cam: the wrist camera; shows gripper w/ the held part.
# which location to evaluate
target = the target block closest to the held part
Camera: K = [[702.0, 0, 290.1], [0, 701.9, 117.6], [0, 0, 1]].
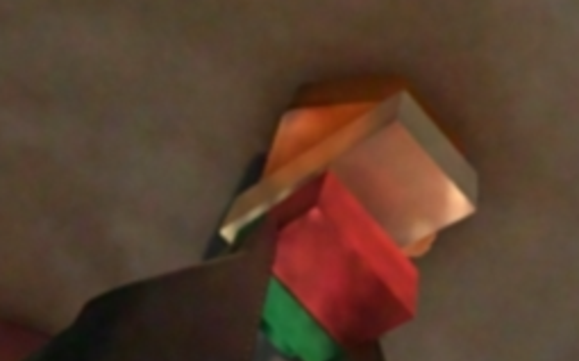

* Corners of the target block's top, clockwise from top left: (215, 231), (397, 118), (479, 212), (292, 306)
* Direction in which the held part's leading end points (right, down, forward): [0.21, -0.41, 0.89]
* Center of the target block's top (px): (338, 222)
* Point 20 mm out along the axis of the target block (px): (322, 280)
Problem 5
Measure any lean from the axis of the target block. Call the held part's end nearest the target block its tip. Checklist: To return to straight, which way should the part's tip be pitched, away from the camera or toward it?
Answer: The tip should be pitched 6.4° toward the camera.
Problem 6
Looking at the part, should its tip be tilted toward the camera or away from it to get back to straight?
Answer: toward
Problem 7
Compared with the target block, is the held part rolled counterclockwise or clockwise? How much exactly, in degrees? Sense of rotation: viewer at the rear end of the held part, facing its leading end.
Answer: 0.0°
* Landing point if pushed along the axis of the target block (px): (335, 221)
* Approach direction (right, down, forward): [0.24, -0.50, 0.83]
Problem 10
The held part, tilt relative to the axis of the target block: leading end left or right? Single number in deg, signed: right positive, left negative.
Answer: -0.5
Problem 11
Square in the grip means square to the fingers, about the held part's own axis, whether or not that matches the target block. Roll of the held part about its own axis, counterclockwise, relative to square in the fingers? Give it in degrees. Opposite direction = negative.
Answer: 0.1
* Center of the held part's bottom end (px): (327, 249)
